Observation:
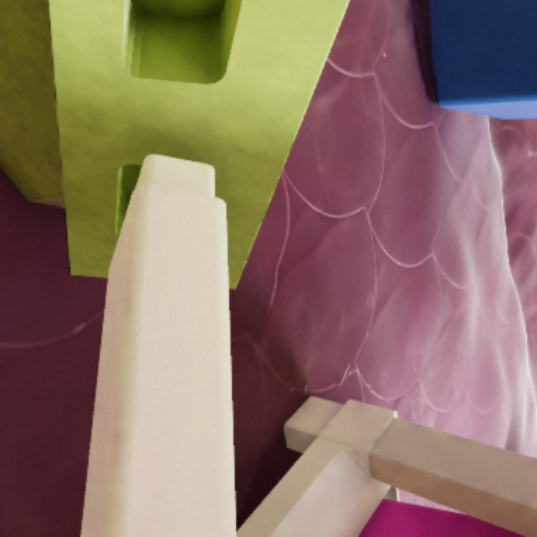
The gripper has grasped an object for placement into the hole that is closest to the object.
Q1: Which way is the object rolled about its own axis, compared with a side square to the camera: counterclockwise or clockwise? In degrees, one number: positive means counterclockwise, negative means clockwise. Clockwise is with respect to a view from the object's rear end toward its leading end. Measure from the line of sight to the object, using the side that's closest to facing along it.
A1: -12
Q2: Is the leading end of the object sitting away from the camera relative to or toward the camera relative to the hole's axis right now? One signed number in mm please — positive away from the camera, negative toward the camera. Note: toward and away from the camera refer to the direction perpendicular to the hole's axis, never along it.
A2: -19
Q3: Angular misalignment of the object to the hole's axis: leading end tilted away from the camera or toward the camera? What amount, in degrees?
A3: away, 1°
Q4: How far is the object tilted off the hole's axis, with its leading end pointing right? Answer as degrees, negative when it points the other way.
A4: 0
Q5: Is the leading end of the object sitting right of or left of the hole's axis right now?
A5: right
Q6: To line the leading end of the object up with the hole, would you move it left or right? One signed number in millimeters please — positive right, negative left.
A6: -2
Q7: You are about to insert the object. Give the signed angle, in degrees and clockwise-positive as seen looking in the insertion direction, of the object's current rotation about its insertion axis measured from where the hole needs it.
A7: +8°
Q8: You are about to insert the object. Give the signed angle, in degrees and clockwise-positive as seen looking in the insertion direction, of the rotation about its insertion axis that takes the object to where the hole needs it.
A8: -8°
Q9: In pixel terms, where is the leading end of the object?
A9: (164, 205)
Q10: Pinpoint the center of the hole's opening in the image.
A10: (154, 213)
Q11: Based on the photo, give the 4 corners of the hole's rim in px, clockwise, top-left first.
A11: (118, 162), (203, 170), (184, 254), (114, 248)
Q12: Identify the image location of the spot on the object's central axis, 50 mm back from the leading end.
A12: (155, 401)
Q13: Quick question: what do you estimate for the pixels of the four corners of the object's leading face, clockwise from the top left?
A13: (146, 152), (216, 166), (178, 248), (119, 238)
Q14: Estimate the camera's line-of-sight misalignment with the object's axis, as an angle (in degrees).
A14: 51°
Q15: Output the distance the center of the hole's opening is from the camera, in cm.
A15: 16.6 cm
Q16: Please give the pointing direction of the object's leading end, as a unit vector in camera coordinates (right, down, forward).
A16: [0.06, -0.83, 0.56]
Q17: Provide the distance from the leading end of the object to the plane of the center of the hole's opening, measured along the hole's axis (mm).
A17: 12 mm
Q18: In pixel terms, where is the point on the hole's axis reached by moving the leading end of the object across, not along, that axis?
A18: (152, 248)
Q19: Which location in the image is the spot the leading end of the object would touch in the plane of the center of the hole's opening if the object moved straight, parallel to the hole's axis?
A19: (166, 168)
